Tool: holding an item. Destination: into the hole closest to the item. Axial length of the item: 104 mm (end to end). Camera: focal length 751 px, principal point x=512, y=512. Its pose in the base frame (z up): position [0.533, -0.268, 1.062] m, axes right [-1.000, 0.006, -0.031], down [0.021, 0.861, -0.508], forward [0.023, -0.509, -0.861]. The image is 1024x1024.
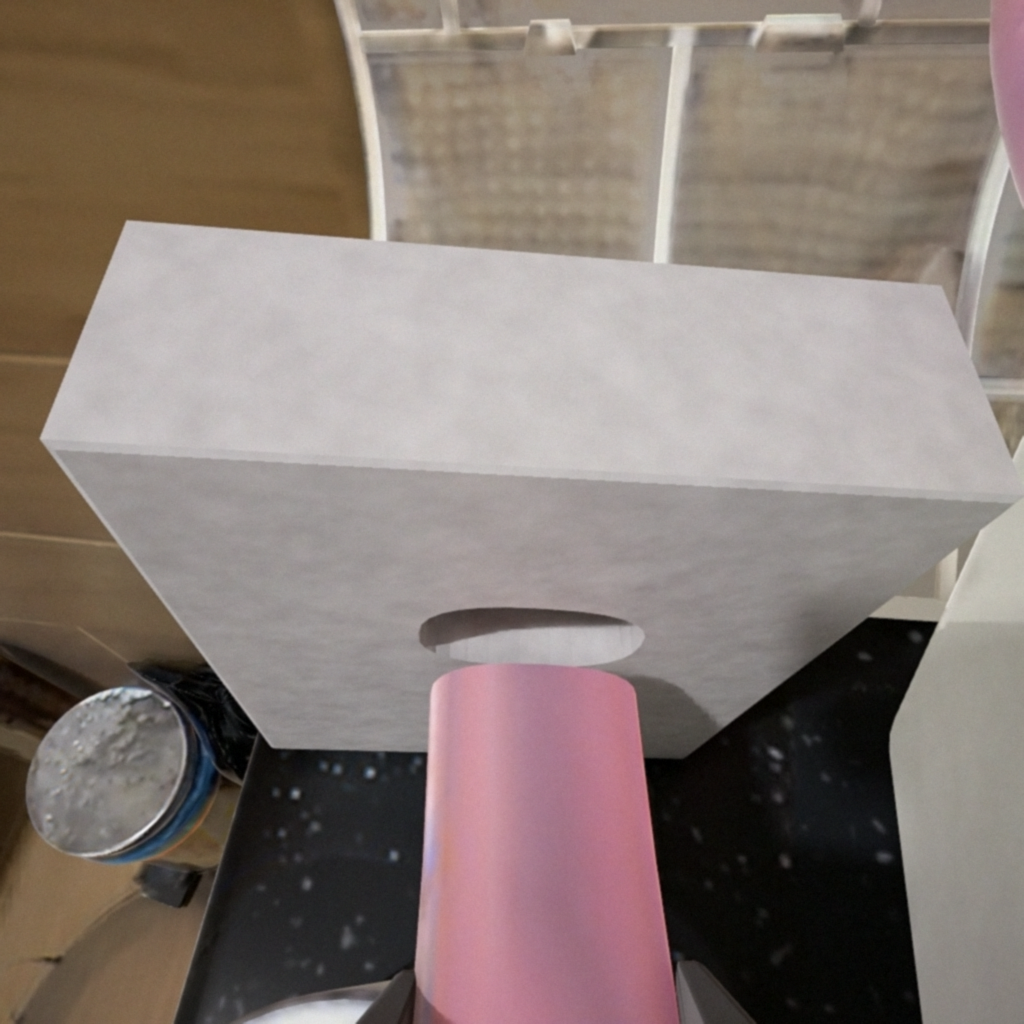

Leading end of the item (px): x=532, y=698
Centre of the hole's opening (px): x=531, y=639
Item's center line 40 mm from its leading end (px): x=542, y=971
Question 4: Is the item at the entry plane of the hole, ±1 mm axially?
No
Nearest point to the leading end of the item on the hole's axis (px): x=531, y=697
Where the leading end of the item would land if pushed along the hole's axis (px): x=532, y=640
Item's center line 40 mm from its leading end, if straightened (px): x=535, y=976
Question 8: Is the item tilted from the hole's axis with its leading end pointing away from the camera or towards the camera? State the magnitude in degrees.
Away, 11.3 degrees
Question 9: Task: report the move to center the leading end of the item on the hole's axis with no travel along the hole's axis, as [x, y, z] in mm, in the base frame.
[0.2, 0.0, 0.5]
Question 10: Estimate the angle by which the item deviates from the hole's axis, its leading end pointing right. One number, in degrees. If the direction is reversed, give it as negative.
-1.3
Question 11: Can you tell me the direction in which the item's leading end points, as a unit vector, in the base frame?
[0.01, -0.98, -0.20]
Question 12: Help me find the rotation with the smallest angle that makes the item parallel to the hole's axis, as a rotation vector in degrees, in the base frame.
[-11, 0, -1]
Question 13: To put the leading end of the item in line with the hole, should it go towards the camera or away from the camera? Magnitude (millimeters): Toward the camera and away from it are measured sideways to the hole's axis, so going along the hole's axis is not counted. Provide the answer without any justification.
Towards, 0.5 mm
